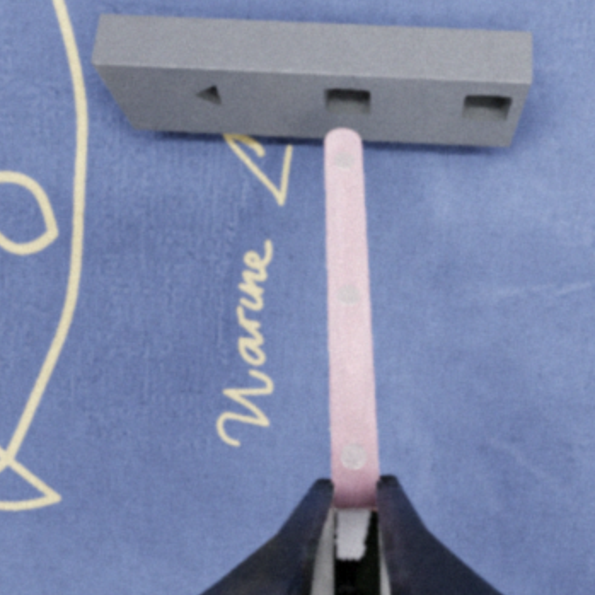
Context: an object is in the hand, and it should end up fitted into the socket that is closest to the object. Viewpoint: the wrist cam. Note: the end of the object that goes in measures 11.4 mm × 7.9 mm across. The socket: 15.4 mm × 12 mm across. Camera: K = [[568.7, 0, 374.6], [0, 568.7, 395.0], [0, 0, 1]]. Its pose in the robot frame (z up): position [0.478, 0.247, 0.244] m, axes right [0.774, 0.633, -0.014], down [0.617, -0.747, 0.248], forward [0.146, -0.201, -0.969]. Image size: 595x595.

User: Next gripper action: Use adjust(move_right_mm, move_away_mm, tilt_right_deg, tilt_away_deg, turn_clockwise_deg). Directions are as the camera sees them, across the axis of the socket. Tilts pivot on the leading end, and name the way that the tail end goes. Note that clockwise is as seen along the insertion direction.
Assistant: adjust(0.7, 8.4, -5, 8, -6)
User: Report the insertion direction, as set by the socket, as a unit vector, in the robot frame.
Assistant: [-0.52, 0.73, -0.45]
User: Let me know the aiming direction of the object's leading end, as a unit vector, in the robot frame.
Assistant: [-0.56, 0.60, -0.56]
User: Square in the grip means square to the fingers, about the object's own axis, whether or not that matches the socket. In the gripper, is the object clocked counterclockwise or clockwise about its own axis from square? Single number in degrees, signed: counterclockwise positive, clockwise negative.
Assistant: -5
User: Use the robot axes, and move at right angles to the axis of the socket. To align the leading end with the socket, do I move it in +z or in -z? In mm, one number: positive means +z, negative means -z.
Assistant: -7.5
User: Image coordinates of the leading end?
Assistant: (342, 136)
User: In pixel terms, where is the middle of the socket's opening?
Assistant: (347, 102)
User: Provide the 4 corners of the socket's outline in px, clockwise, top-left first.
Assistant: (323, 88), (370, 90), (370, 115), (326, 113)
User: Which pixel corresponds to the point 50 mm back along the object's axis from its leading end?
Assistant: (347, 273)
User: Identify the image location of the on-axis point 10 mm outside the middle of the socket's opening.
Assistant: (345, 128)
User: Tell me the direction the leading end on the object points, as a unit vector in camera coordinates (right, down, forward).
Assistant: [-0.05, -0.94, 0.34]
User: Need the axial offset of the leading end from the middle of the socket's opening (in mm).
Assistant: 19.4 mm
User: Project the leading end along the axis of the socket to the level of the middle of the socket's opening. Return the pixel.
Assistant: (347, 83)
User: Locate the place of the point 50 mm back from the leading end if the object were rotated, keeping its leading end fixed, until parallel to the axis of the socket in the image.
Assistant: (330, 284)
